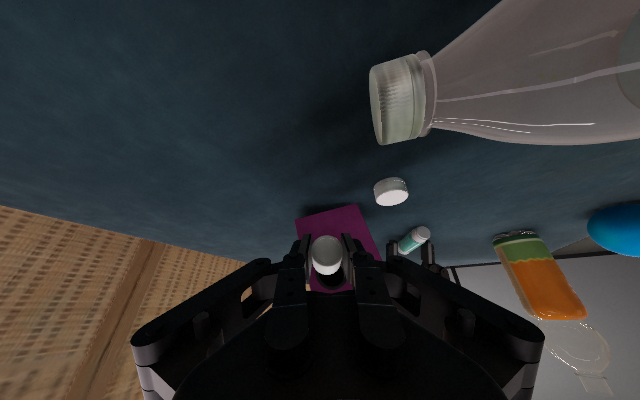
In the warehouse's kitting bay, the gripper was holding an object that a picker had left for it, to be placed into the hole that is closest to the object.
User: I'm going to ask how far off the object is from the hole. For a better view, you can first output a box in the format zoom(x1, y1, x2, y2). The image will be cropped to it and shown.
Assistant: zoom(280, 220, 380, 320)
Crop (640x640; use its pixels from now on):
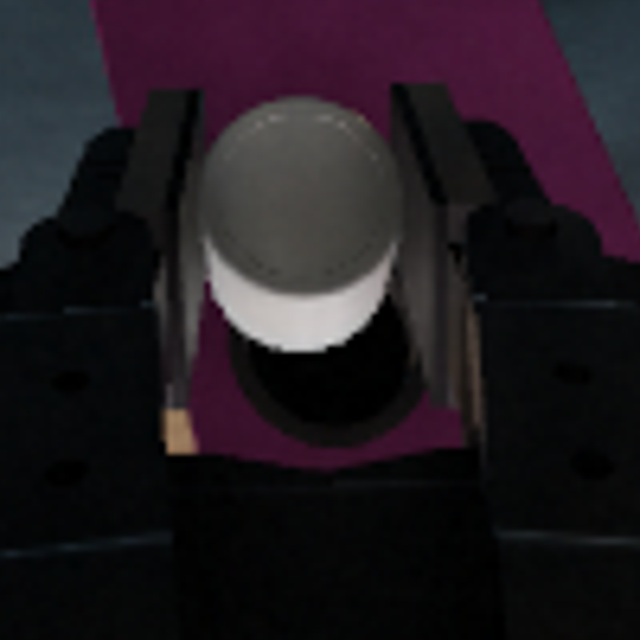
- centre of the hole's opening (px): (331, 332)
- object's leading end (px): (298, 255)
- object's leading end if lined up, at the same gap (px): (336, 302)
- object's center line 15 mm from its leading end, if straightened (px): (298, 229)
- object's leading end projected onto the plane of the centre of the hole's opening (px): (297, 289)

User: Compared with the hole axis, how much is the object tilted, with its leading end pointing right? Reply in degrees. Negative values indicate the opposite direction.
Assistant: -1

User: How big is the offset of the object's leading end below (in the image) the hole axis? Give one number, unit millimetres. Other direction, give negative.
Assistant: -6.2

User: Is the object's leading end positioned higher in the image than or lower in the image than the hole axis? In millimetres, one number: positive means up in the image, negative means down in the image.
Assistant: 6.2
